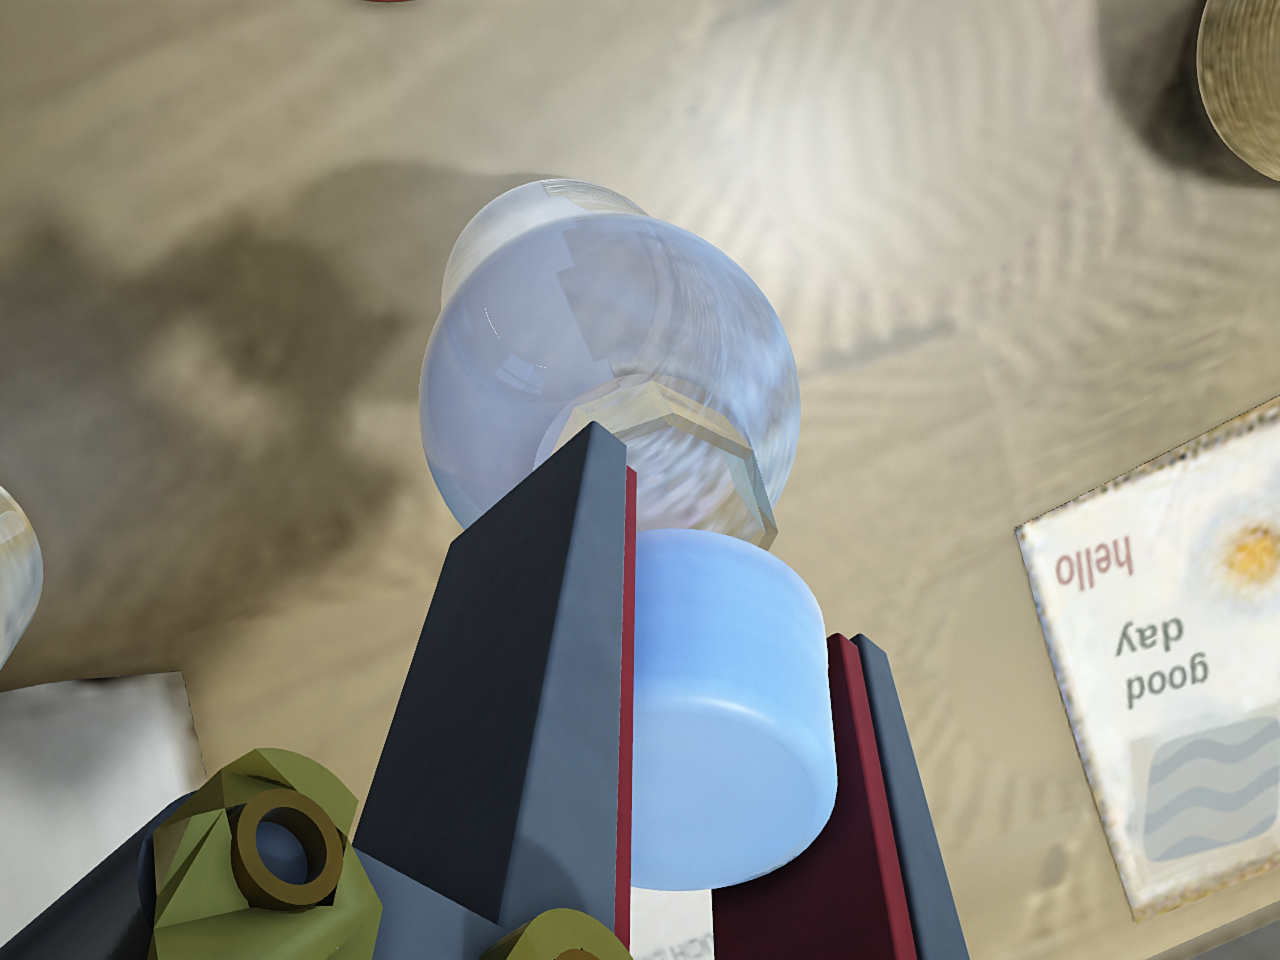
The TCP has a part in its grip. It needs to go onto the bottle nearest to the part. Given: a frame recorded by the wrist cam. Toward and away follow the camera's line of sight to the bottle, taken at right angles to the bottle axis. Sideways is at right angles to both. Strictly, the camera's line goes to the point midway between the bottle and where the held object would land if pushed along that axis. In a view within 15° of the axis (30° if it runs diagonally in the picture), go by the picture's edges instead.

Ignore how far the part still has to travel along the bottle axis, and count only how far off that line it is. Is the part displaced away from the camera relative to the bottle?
Yes

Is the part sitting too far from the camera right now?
Yes

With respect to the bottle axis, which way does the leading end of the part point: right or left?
Right

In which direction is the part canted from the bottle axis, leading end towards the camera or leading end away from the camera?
Towards

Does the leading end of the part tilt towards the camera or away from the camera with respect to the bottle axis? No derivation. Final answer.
Towards

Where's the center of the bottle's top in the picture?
(663, 527)

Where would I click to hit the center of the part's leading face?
(675, 634)

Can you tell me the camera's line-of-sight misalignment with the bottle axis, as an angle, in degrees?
20 degrees

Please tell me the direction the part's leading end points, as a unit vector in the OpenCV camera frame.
[0.04, -0.62, 0.78]

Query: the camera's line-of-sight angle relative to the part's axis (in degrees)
45 degrees

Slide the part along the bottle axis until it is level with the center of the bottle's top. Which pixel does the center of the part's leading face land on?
(664, 602)
